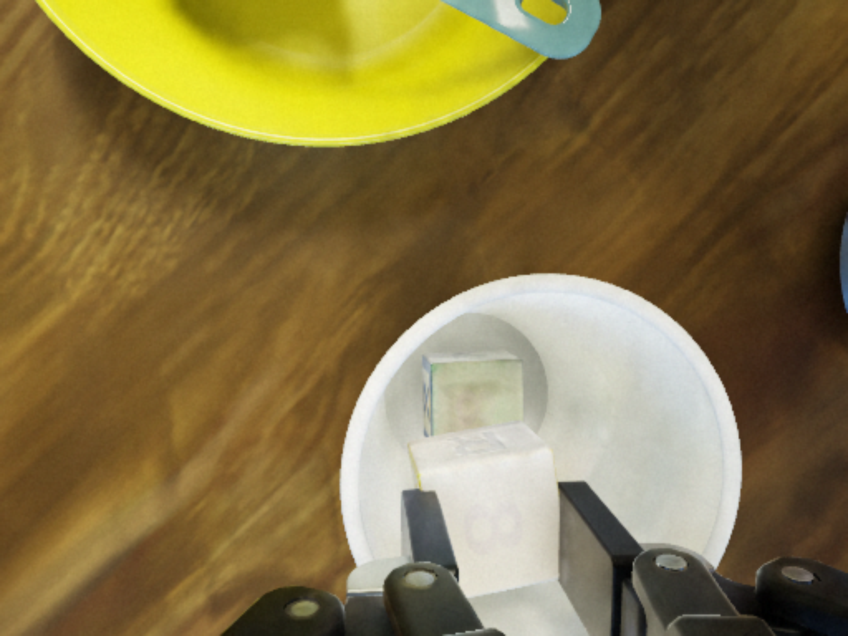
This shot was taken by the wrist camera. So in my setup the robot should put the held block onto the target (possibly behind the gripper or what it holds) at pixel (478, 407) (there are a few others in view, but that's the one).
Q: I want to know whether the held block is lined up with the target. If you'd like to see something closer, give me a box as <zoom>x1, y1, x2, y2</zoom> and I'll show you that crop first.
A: <zoom>270, 300, 590, 620</zoom>
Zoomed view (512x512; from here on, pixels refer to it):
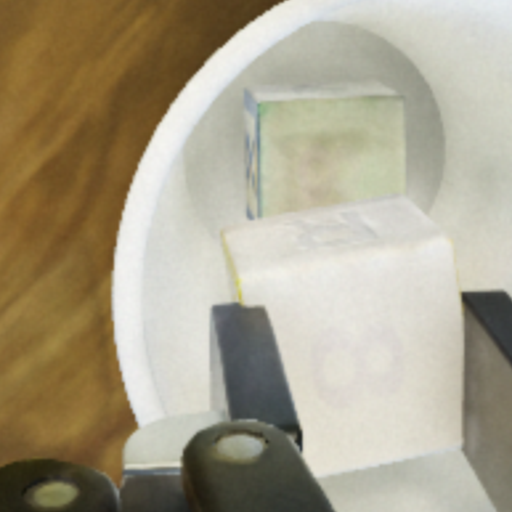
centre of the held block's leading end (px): (326, 298)
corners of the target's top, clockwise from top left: (256, 100), (406, 94), (409, 242), (260, 250)
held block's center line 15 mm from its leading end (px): (343, 330)
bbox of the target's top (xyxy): [256, 94, 409, 250]
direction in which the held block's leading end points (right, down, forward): [-0.10, -0.09, 0.99]
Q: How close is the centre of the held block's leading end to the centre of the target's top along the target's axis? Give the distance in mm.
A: Hard to tell when looking along the axis: probably 47 to 73 mm. A look from the side would settle it.
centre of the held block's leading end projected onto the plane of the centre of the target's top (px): (281, 220)
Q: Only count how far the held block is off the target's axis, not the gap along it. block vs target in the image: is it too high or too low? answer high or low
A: low
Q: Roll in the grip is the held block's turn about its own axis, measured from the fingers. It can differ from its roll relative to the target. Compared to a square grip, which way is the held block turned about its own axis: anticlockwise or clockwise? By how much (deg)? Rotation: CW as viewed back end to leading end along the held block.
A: anticlockwise, 8°
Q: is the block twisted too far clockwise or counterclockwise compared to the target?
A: counterclockwise
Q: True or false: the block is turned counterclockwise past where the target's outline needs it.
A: True
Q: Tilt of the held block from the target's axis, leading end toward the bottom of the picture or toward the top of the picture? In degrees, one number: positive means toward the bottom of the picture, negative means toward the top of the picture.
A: -1
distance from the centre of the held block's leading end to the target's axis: 14.1 mm
